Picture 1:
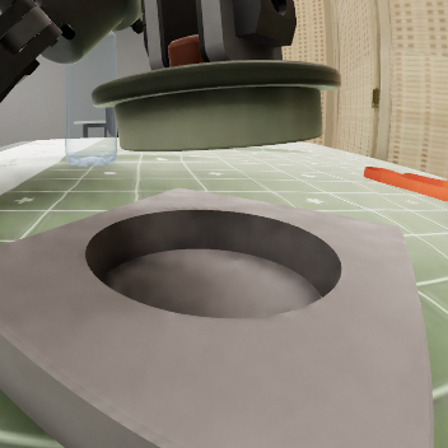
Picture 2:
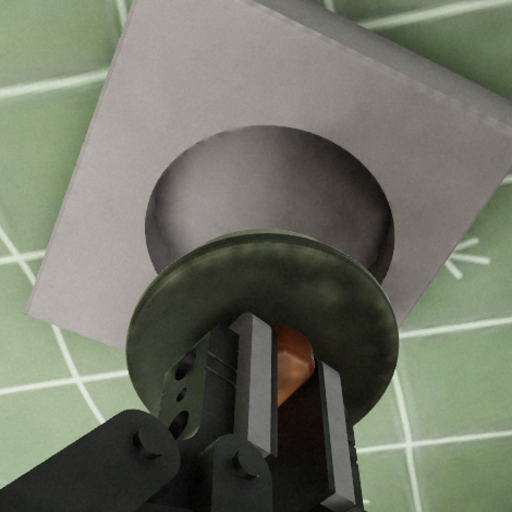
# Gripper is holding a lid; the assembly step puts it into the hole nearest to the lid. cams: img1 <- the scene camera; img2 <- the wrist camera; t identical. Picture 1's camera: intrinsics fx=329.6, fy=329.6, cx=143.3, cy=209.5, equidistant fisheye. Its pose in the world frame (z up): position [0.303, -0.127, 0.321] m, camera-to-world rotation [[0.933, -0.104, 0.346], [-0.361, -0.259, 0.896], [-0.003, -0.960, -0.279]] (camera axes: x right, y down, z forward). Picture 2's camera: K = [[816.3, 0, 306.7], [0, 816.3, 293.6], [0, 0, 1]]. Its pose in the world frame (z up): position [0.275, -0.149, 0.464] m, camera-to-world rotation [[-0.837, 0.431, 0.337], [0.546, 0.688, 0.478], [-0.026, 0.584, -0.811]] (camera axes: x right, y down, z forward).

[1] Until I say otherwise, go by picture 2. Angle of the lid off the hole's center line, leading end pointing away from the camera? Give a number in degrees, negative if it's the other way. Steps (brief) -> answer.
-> If it were straight, the lid would be seen about 38° from end-on
It's seen about 36° from end-on
Its back end leans 38 - 36 = 2° closer to the camera, so its leading end points farther from the camera
Answer: 2

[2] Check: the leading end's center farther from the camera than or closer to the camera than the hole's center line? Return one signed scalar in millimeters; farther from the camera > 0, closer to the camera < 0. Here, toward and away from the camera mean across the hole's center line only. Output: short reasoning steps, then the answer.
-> Picture 2: leading end at (261, 320), hole at (269, 241)
Picture 1: leading end at (221, 137), hole at (214, 245)
Let g be the gap along the axis, d the offset away from picture 2's camera, and s the offset to the right in picture 2
s ≈ 0.4 mm
In picture 2 it looks 18.3 mm out along the axis: 0.53 g + 0.85 d = 18.3
In picture 1 it looks 26.0 mm out along the axis: 0.93 g + 0.37 d + 0.04 s = 26.0
Solving: g = 25.8 mm, d = 5.5 mm
Answer: 5.5
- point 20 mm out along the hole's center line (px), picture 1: (219, 163)
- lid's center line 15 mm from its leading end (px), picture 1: (214, 75)
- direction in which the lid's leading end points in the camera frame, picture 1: [0.12, 0.95, 0.28]
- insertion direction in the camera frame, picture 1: [0.00, 0.96, 0.28]
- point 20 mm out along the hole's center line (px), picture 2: (264, 287)
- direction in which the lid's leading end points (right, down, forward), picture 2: [-0.09, -0.56, 0.83]
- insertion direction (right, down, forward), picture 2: [0.03, -0.58, 0.81]
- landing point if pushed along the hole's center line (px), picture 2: (269, 258)
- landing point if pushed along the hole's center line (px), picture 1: (216, 237)

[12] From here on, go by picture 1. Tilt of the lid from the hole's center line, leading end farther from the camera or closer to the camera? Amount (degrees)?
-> farther, 2 deg

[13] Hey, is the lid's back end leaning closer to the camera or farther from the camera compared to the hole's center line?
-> closer

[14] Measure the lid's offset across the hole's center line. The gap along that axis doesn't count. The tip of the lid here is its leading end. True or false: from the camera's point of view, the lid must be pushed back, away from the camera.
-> False

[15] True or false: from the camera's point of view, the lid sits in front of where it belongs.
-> False
